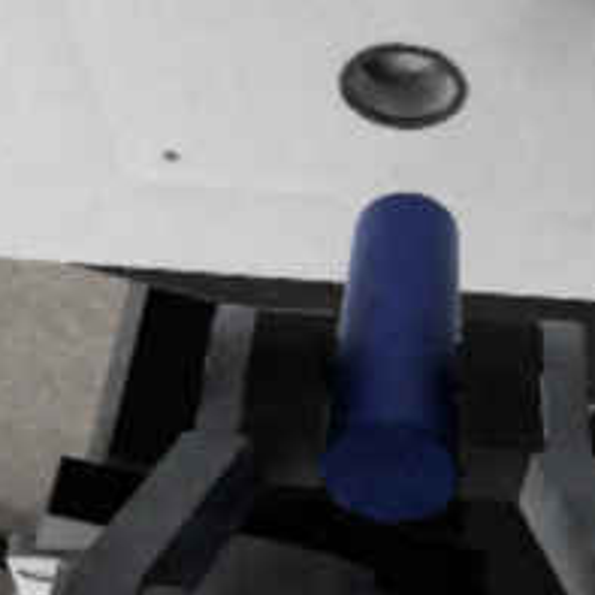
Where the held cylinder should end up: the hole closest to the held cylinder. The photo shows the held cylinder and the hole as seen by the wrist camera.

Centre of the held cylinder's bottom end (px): [405, 235]
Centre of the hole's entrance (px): [403, 89]
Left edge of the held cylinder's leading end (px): [353, 230]
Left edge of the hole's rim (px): [351, 84]
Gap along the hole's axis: 30.7 mm
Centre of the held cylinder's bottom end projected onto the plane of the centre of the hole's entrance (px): [418, 85]
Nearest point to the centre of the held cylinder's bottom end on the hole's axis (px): [388, 238]
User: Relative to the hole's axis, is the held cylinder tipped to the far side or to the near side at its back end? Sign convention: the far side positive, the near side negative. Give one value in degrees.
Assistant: -23
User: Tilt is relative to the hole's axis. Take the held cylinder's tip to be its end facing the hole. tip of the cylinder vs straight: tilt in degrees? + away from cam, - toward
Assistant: +23°
